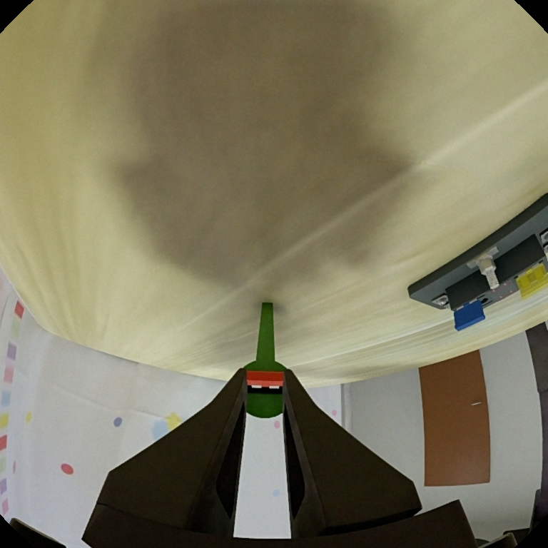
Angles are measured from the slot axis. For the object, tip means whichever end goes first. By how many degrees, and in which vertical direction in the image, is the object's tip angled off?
10° down
